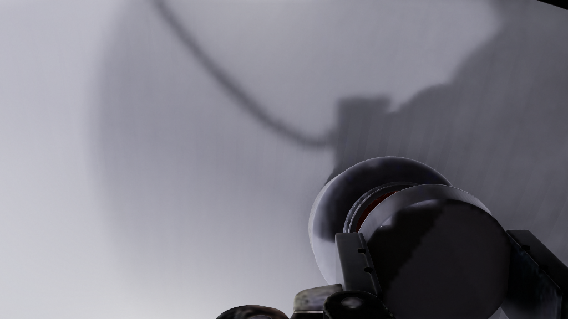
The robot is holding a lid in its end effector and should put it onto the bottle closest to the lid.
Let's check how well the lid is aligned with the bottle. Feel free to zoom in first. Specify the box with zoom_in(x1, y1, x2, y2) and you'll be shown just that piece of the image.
zoom_in(298, 49, 568, 319)
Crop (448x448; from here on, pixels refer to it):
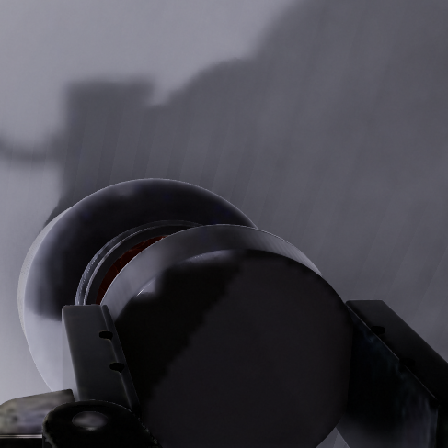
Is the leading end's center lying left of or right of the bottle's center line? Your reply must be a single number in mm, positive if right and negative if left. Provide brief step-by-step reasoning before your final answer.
Leading end at (214, 339), bottle at (177, 317)
Gap along the axis ≈ 25.7 mm
Pushed straight on, it lands at (185, 328)
Its miss has a component of 8.0 px right
Scale that way ≈ 5.34 px/mm
Offset = 8.0 / 5.34 = 1.5 mm
So: +1.5
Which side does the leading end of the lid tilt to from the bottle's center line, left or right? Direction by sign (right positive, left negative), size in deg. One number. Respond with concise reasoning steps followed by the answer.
Leading end at (214, 339)
10 mm back along its center line: (229, 367)
If it were straight, that would be at (228, 345)
The difference has a component of 1.4 px right
At about 6.54 px/mm, that's 1.4 / 6.54 = 0.2 mm
Its rear end leans asin(0.2 / 10) = 1° that way, so its leading end points left
So: -1
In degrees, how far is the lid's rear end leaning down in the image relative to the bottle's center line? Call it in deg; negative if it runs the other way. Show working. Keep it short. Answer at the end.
Leading end at (214, 339)
10 mm back along its center line: (229, 367)
If it were straight, that would be at (228, 345)
The difference has a component of 22.3 px down in the image
At about 6.56 px/mm, that's 22.3 / 6.56 = 3.4 mm
Its rear end leans asin(3.4 / 10) = 20° that way, so its leading end points up in the image
So: +20
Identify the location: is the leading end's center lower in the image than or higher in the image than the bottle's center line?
lower
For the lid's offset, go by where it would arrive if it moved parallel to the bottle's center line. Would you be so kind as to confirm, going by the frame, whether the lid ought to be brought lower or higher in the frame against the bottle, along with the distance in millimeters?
Higher, 2.1 mm
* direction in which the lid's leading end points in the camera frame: [-0.01, -0.28, 0.96]
